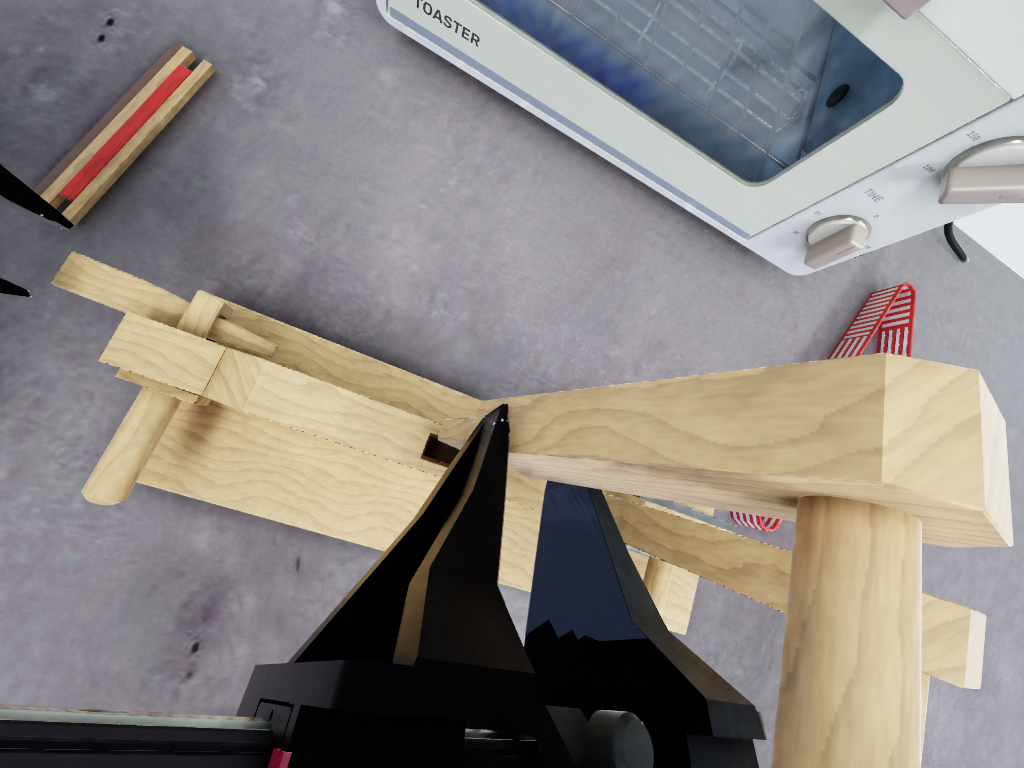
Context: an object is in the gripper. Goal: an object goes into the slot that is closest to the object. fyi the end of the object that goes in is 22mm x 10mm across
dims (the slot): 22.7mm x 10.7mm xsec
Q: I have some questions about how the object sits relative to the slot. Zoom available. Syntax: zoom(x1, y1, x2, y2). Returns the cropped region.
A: zoom(360, 310, 600, 550)
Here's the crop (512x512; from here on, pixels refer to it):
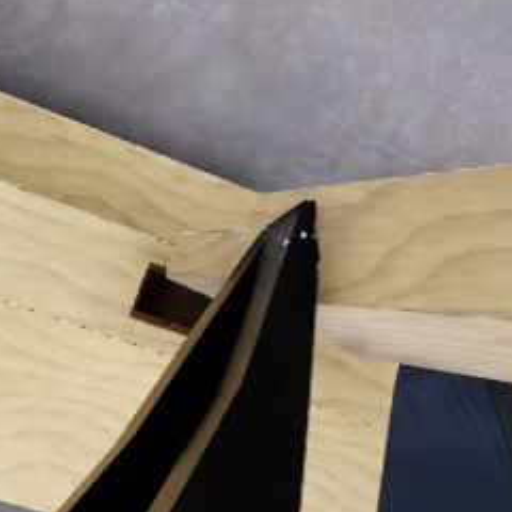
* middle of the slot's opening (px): [193, 308]
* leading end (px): [216, 273]
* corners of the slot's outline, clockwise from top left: [150, 263], [253, 300], [235, 351], [130, 315]
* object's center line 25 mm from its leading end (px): [278, 276]
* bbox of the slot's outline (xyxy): [130, 263, 253, 351]
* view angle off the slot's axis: 10°
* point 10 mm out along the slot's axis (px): [201, 311]
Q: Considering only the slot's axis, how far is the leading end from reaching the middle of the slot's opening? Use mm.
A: Unclear from nearly end-on: roughly 0 to 16 mm. A look from the side would settle it.
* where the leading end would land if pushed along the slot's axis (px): [211, 273]
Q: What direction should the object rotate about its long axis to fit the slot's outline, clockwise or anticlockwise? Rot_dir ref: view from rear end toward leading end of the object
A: anticlockwise
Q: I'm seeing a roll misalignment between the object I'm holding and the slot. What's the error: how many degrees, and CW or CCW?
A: 3° CW
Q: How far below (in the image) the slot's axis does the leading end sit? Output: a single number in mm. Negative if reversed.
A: -7
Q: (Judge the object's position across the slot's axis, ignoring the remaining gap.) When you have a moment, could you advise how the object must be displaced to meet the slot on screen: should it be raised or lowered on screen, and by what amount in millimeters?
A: Lowered, 7 mm
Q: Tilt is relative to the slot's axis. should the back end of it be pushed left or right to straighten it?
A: left
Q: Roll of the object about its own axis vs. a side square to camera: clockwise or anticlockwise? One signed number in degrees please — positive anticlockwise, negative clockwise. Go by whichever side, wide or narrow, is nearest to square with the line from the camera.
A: -20
